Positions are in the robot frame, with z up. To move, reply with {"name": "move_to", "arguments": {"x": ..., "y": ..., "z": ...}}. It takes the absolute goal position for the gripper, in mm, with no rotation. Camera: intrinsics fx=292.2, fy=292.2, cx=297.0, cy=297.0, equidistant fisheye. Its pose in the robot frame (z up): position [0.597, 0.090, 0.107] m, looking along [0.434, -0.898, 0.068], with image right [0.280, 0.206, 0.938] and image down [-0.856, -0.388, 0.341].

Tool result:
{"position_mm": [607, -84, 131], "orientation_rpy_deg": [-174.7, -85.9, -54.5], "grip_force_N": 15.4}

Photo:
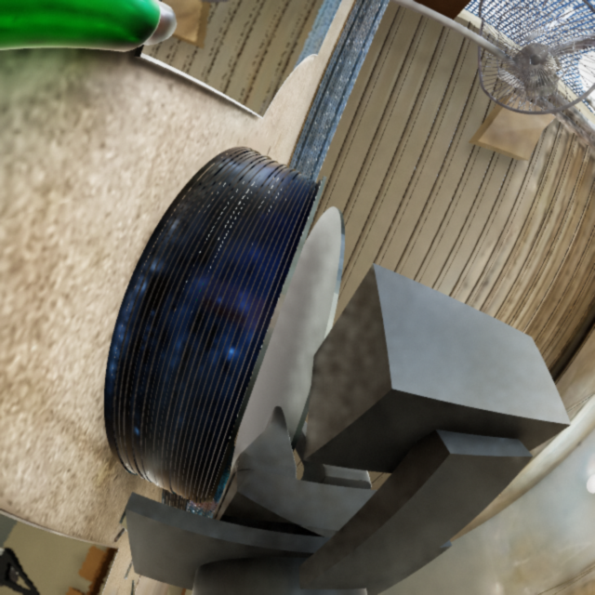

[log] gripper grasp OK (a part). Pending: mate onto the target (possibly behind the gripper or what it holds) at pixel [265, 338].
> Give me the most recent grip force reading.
15.4 N
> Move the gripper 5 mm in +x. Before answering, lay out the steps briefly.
Now at [607, -84, 131]
Move by [5, 0, 0]
x: 607 + 5 = 612
y: -84 + 0 = -84
z: 131 + 0 = 131
Answer: {"name": "move_to", "arguments": {"x": 612, "y": -84, "z": 131}}
